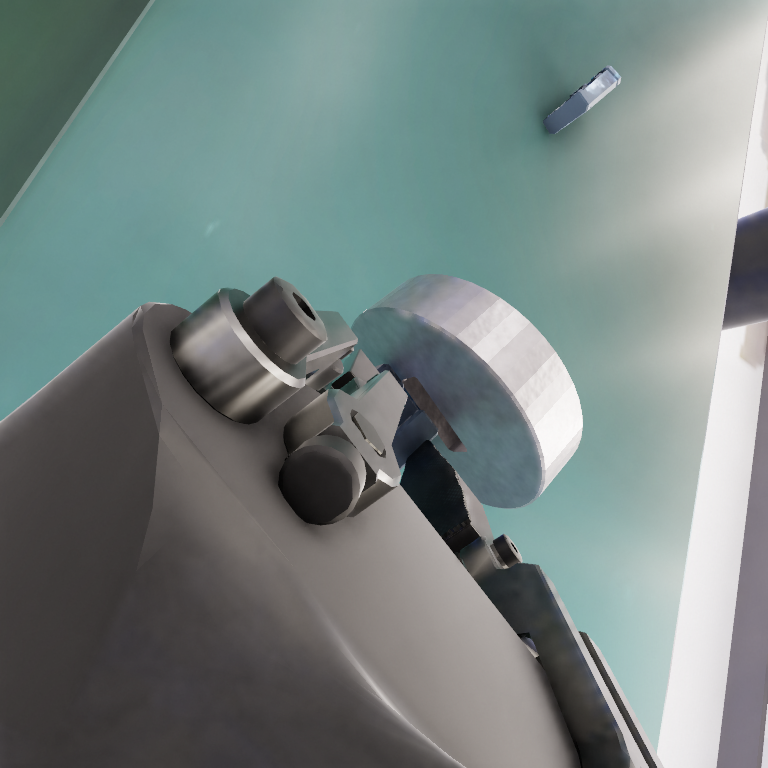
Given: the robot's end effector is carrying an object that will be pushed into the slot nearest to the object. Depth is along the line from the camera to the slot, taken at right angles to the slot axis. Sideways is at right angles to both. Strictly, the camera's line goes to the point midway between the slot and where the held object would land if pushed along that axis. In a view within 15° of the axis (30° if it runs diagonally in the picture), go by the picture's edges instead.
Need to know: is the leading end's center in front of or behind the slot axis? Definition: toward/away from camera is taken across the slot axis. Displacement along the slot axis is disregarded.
Behind
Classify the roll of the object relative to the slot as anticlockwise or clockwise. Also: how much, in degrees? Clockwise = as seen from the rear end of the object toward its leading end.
Anticlockwise, 1.2°
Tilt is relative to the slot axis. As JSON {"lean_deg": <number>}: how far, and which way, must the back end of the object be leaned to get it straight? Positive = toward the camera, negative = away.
{"lean_deg": 7.0}
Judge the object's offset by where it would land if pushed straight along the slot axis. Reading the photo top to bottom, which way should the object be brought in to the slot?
Toward the bottom
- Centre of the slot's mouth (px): [433, 415]
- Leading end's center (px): [409, 397]
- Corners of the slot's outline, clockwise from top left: [399, 380], [415, 376], [468, 451], [450, 451]
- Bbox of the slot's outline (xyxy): [399, 376, 468, 451]
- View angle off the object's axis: 70.5°
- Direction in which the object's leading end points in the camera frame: [0.72, -0.62, 0.31]
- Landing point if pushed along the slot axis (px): [410, 396]
